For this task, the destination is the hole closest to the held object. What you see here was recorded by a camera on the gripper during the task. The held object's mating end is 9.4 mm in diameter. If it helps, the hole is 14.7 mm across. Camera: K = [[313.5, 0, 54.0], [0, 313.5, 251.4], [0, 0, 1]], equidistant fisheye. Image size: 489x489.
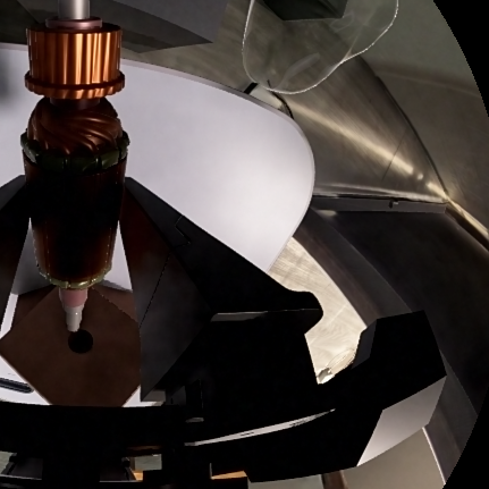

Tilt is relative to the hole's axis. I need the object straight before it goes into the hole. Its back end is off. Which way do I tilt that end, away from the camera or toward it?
Toward the camera.
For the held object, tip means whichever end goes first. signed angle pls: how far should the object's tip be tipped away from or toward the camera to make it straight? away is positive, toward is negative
+6°
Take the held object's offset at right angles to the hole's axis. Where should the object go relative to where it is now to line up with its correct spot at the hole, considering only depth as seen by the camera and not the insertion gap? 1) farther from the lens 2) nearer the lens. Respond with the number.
2
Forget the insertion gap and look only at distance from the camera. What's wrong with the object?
Too far from the camera.
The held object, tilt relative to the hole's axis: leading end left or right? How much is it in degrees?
Left, 1°
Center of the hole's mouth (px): [80, 341]
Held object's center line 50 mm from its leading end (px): [73, 275]
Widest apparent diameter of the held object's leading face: 14 px
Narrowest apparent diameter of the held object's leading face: 12 px
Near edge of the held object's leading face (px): [72, 332]
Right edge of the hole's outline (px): [93, 341]
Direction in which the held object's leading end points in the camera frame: [0.04, 0.65, 0.76]
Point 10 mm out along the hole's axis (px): [80, 335]
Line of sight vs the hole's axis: 18°
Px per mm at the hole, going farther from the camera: 1.6
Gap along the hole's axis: 3.2 mm
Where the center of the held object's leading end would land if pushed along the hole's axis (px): [72, 327]
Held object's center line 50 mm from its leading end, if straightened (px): [71, 285]
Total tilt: 6°
